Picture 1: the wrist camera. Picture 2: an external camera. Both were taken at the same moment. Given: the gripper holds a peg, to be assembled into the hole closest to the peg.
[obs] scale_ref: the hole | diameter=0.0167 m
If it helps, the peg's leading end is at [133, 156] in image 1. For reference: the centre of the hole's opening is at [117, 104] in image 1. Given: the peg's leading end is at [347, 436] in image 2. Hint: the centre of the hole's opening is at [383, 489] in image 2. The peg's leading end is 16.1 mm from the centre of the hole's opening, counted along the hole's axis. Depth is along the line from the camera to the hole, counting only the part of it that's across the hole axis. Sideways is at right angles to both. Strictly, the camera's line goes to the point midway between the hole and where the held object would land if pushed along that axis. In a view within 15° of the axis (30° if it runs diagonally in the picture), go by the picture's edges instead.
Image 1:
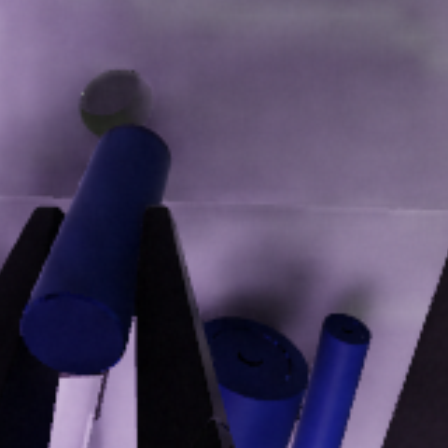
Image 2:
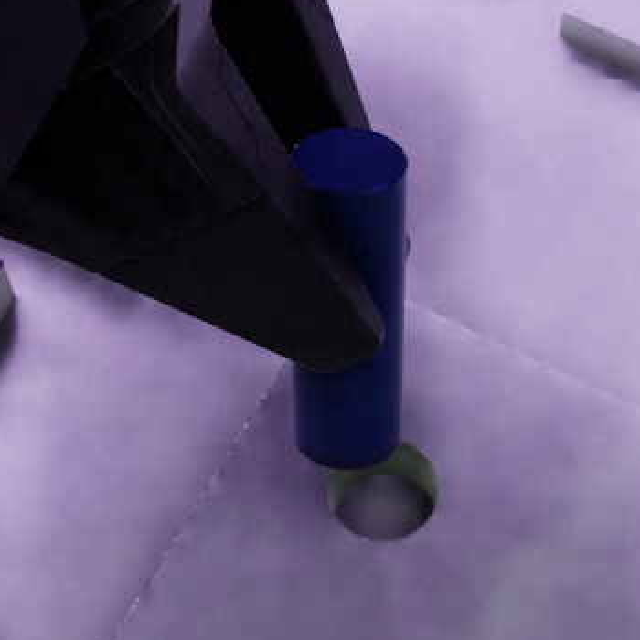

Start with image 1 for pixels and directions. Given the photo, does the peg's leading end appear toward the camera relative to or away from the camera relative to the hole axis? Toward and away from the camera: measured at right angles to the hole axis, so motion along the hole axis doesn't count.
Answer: away
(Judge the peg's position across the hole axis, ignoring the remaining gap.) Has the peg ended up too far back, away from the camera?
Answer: Yes
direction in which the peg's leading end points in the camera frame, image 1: [0.12, -0.41, 0.91]
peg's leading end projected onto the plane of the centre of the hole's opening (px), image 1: [116, 125]
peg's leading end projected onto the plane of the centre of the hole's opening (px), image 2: [351, 479]
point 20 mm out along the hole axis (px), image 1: [138, 142]
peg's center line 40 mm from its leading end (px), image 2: [347, 214]
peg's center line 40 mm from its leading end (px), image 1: [87, 293]
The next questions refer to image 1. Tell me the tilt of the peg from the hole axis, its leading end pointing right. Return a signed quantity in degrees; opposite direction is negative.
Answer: 24
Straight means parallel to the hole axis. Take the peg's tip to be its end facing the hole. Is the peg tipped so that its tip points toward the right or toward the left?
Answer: Its tip points toward the right.
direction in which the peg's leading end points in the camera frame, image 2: [-0.02, 0.76, 0.65]
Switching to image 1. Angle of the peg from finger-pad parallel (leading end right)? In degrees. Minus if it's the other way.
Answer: 0
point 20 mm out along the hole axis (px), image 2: [380, 435]
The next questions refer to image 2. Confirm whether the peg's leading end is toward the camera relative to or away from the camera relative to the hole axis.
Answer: away
